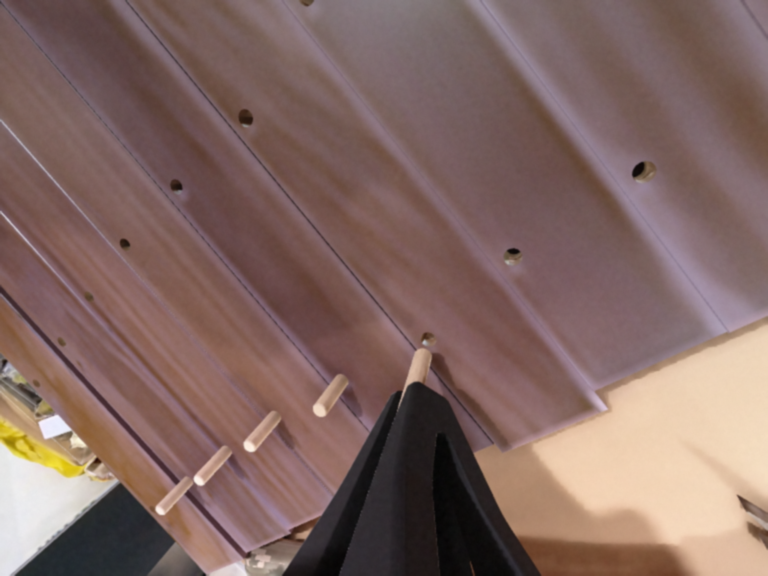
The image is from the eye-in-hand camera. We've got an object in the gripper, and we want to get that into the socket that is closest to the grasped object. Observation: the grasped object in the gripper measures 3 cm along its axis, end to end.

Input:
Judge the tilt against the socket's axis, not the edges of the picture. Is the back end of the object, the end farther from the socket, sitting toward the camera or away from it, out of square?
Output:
Away from it
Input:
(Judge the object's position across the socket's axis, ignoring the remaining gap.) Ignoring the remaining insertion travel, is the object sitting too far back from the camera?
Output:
Yes.
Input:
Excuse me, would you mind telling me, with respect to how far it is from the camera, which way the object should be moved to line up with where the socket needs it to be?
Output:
Nearer the camera
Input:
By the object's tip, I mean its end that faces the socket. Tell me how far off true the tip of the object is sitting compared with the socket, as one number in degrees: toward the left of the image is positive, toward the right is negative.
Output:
6°
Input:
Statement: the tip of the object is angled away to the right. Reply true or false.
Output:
false
